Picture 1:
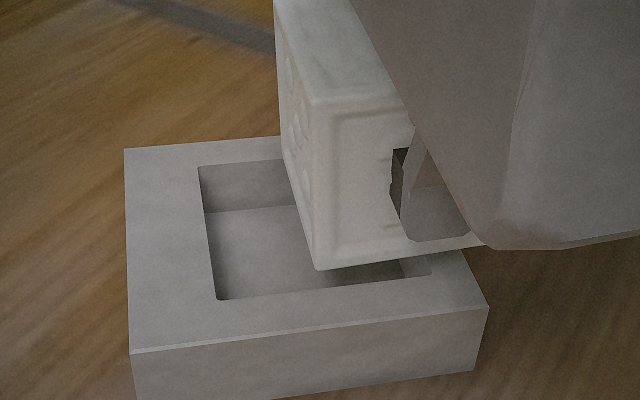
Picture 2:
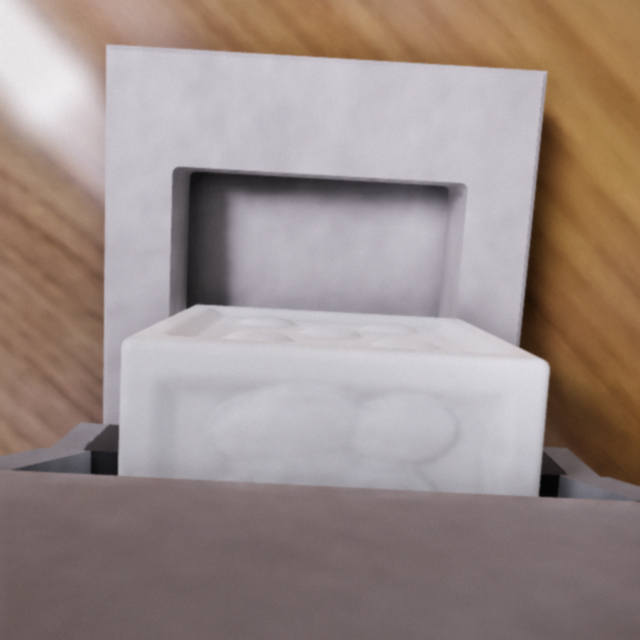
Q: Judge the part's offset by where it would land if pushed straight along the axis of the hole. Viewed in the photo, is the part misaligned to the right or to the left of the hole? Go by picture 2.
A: Right
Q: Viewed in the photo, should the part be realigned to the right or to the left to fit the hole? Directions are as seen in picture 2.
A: Left
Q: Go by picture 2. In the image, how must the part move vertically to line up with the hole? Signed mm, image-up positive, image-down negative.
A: +24.6 mm
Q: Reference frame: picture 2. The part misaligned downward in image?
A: Yes
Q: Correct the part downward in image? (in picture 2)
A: No
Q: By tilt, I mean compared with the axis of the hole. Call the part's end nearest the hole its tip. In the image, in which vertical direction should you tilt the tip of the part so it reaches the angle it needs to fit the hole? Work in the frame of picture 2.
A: Up
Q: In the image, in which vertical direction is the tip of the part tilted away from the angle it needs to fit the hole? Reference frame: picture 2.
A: Down
